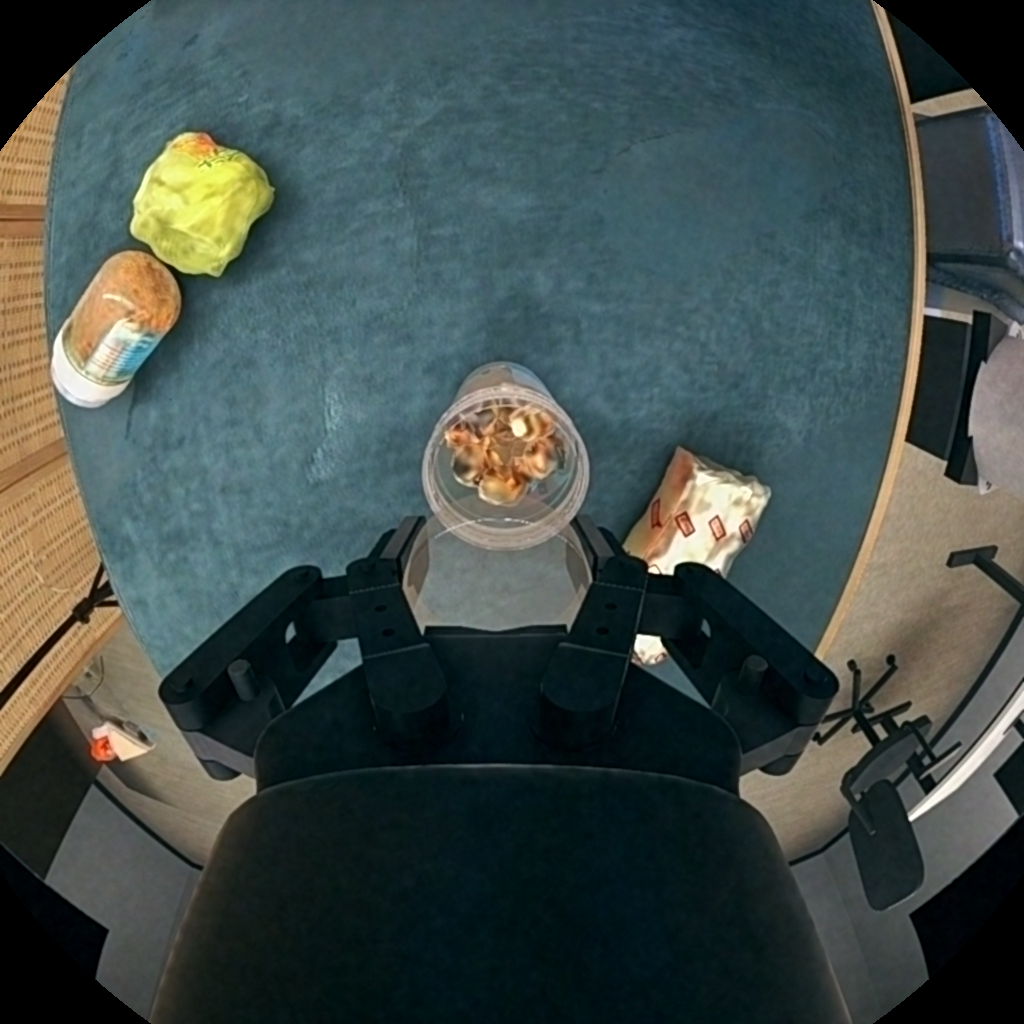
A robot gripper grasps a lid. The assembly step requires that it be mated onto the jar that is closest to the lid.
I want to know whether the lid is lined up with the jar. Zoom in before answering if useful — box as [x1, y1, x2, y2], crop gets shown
[290, 320, 670, 700]
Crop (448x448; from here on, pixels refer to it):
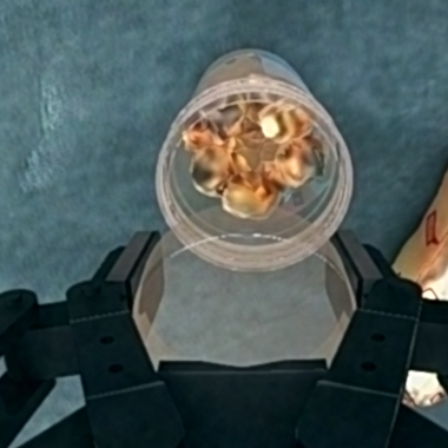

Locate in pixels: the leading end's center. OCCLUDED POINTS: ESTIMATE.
(244, 298)

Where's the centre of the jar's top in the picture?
(254, 186)

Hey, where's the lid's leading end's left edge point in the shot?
(142, 300)

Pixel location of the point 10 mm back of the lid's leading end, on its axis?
(244, 320)

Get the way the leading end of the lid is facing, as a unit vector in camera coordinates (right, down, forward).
[-0.04, -0.44, 0.90]

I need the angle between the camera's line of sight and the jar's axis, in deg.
21

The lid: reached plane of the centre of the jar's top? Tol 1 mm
no

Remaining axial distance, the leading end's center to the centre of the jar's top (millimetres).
18.5 mm

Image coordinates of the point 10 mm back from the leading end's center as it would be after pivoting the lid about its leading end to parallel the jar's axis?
(244, 320)

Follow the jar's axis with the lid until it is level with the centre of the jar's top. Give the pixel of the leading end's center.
(244, 263)

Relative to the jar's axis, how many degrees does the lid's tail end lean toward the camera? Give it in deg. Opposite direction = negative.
0

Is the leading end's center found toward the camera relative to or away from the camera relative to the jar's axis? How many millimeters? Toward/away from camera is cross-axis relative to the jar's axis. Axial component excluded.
24.1 mm away

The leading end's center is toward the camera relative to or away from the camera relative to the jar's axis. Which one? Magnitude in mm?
24.1 mm away
